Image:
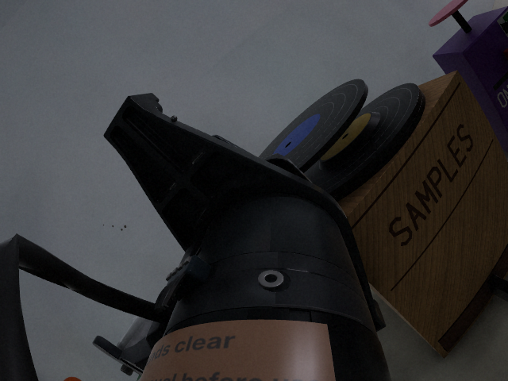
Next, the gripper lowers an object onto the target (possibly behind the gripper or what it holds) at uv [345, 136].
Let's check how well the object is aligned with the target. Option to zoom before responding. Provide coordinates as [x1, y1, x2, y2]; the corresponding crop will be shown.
[160, 40, 380, 260]
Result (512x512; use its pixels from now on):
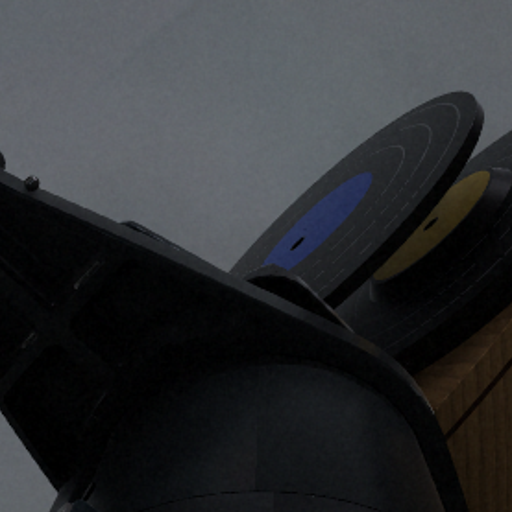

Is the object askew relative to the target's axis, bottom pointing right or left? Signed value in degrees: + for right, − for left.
-2

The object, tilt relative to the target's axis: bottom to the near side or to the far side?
Far side

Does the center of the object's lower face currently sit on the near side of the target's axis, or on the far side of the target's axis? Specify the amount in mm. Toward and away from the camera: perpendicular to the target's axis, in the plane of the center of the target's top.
Hard to tell from this view: probably between 8.0 mm to the near side and 5.0 mm to the far side. I'd look again from closer, or from another side.
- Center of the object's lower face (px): (320, 233)
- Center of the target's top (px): (430, 224)
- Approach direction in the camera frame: [0.72, 0.68, 0.11]
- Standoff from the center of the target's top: 25.4 mm
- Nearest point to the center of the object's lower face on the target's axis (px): (382, 173)
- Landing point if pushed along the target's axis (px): (368, 282)
